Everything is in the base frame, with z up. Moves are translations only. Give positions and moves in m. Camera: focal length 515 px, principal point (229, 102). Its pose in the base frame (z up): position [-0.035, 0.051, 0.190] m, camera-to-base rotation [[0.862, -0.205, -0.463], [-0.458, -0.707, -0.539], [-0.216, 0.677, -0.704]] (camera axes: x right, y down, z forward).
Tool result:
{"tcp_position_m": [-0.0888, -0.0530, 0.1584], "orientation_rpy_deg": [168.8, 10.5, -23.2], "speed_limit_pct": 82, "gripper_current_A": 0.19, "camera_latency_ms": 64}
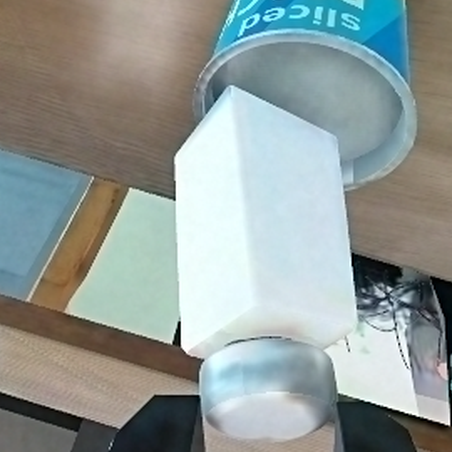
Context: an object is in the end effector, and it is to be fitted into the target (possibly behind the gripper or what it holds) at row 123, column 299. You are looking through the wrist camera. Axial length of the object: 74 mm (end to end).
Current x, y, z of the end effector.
[-0.0888, -0.0530, 0.1584]
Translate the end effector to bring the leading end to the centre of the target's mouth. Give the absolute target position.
[-0.0769, -0.0573, 0.1483]
